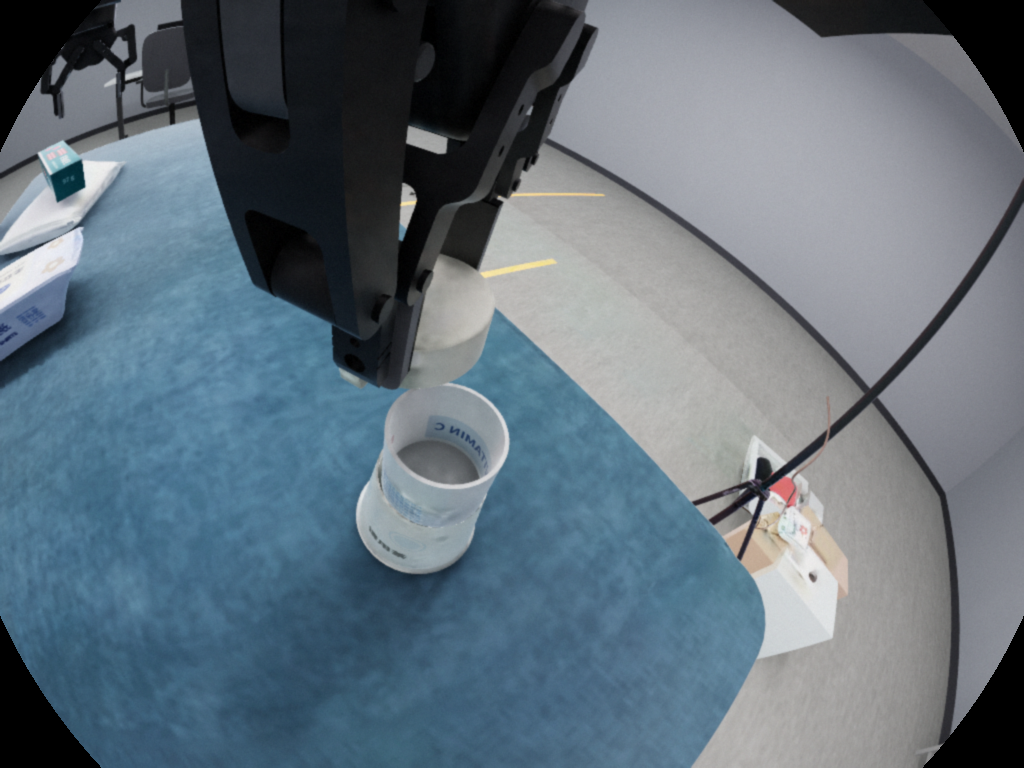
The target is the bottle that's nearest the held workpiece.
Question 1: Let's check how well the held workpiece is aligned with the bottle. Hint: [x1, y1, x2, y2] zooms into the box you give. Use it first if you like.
[190, 170, 560, 540]
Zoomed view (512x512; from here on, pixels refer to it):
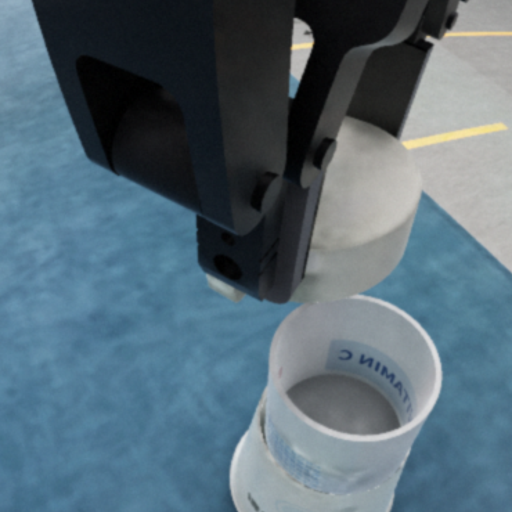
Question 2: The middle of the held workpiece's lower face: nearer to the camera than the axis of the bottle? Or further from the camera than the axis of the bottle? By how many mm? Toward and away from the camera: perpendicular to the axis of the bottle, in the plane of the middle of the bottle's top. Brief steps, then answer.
Leading end at [309, 224], bottle at [357, 361]
Gap along the axis ≈ 24.6 mm
Pushed straight on, it lands at [300, 285]
Its miss has a component of 62.4 px further from the camera
Scale that way ≈ 2.77 px/mm
Offset = 62.4 / 2.77 = 22.5 mm
Final answer: further, 22.5 mm
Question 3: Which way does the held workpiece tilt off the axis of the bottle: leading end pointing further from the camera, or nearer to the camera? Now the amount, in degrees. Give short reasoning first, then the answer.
If it were straight, the held workpiece would be seen about 47° from end-on
It's seen about 46° from end-on
Its top leans 47 - 46 = 1° nearer to the camera, so its leading end points further from the camera
Final answer: further, 1°
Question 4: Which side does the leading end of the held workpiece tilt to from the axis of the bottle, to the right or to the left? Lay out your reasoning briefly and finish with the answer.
Leading end at [309, 224]
10 mm back along its center line: [310, 196]
If it were straight, that would be at [314, 196]
The difference has a component of 3.3 px to the left
At about 3.9 px/mm, that's 3.3 / 3.9 = 0.8 mm
Its top leans asin(0.8 / 10) = 5° that way, so its leading end points to the right
Final answer: right
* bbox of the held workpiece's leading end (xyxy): [210, 164, 407, 304]
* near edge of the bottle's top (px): [346, 440]
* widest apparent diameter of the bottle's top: 175 px
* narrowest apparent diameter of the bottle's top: 144 px
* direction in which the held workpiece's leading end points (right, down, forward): [-0.21, 0.63, 0.75]
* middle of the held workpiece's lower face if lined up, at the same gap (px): [374, 305]
